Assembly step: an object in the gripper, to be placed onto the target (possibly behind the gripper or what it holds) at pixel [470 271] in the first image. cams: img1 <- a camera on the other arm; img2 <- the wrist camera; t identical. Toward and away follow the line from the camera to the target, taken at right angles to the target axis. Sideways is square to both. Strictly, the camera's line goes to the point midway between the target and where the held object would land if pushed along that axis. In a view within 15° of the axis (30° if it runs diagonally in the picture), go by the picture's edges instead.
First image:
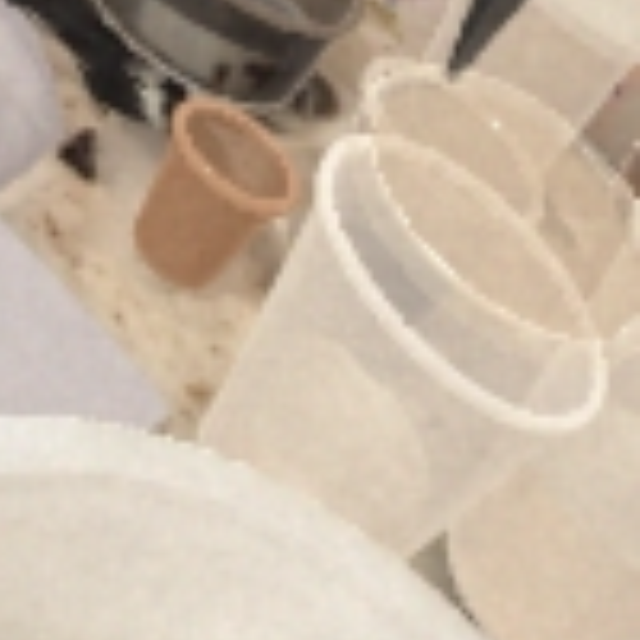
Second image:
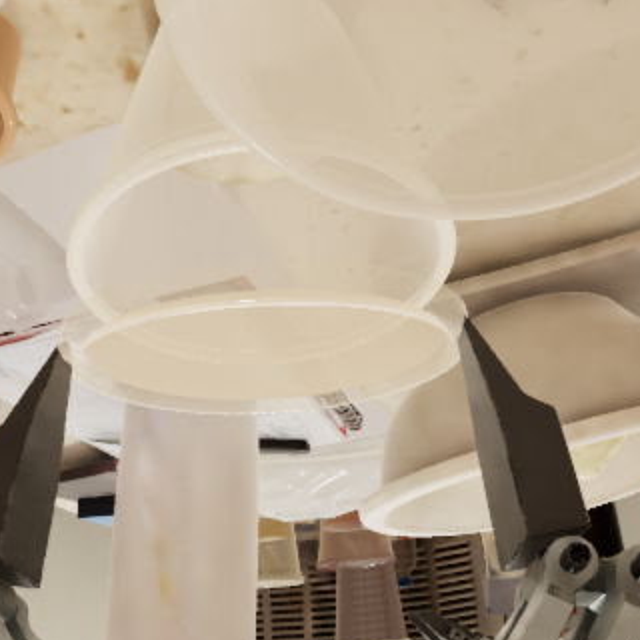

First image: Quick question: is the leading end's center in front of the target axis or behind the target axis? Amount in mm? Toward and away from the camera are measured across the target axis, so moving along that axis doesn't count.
in front, 0.7 mm
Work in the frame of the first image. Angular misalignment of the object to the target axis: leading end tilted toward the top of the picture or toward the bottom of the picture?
down
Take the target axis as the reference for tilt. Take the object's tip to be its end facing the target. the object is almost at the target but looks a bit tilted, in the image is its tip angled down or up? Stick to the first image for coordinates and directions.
its tip is angled down.
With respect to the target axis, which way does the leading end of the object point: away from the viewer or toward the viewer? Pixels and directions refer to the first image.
away
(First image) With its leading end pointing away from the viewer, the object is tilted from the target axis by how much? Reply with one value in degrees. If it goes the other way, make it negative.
8
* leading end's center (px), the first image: (505, 218)
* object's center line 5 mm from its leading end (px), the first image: (512, 205)
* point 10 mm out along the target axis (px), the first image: (489, 245)
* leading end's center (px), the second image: (264, 346)
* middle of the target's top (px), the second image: (262, 281)
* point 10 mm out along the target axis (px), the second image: (264, 312)
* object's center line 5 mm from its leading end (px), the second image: (265, 364)
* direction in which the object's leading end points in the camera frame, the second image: [-0.03, -0.87, 0.49]
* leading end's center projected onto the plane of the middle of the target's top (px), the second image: (261, 283)
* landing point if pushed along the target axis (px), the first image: (467, 270)
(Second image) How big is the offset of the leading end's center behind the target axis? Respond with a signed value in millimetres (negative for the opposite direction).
1.0
